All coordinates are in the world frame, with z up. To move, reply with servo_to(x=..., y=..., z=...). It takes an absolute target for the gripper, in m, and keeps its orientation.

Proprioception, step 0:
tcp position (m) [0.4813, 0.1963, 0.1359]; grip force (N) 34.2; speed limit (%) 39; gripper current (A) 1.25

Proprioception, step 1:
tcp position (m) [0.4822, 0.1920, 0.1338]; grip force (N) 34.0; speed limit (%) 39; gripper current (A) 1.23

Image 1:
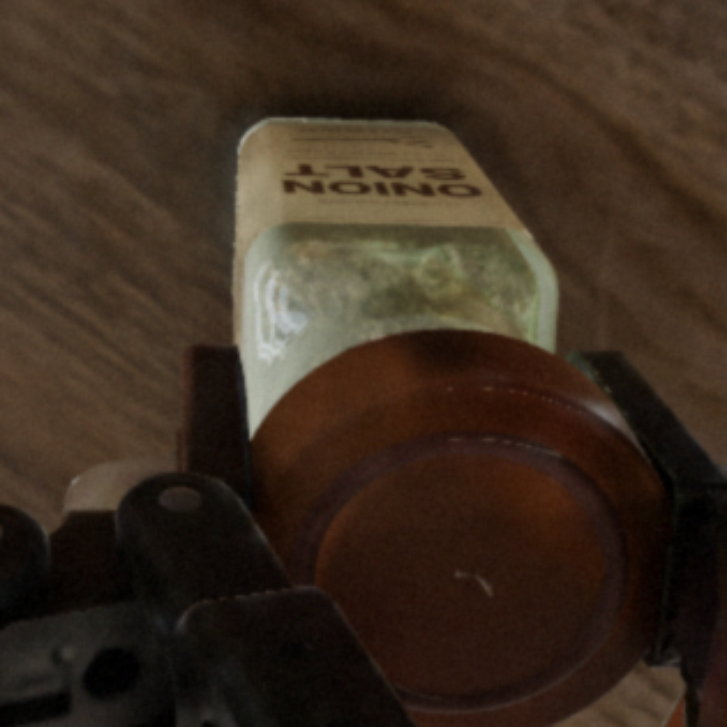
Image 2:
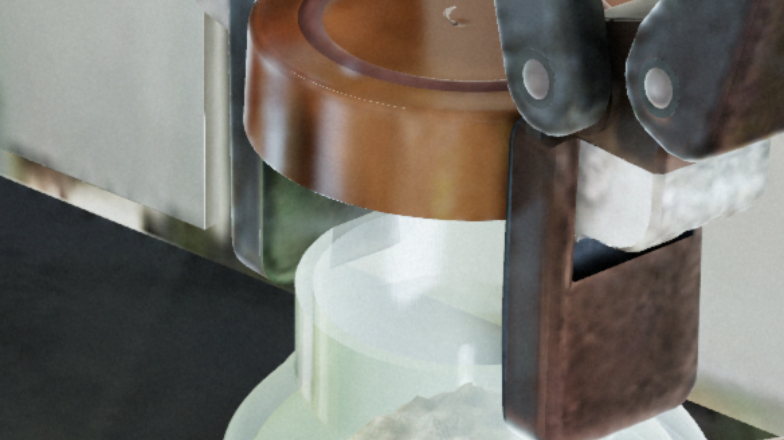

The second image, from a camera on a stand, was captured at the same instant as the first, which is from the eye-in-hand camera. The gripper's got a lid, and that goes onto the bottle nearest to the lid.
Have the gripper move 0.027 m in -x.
servo_to(x=0.4552, y=0.1920, z=0.1338)
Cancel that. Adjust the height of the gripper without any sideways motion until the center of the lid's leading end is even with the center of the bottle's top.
servo_to(x=0.4822, y=0.1920, z=0.1132)
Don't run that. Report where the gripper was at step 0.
[0.4813, 0.1963, 0.1359]
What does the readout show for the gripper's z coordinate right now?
0.1338 m
